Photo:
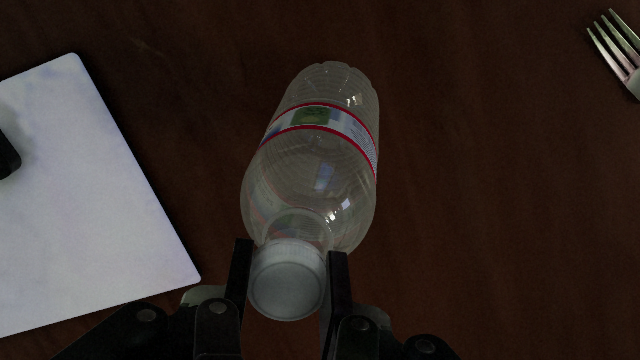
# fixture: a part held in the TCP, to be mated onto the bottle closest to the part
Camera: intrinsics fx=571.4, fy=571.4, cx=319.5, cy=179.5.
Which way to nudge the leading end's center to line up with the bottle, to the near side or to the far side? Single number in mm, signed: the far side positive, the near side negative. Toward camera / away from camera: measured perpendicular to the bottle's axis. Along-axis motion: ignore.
4
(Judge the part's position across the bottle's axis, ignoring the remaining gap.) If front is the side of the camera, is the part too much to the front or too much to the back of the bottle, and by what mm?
Too much to the front, 4 mm.
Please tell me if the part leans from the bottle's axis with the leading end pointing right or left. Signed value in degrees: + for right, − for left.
-7
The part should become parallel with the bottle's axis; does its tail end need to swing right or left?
left
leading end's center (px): (287, 271)
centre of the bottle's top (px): (293, 255)
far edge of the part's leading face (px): (279, 302)
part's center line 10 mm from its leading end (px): (286, 288)
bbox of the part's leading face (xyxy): [247, 237, 327, 303]
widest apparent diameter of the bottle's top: 63 px
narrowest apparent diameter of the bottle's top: 53 px
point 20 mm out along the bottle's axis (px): (285, 285)
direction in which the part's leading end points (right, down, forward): [-0.03, -0.43, 0.90]
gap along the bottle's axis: 17 mm
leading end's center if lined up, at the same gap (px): (287, 280)
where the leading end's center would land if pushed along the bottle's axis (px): (293, 246)
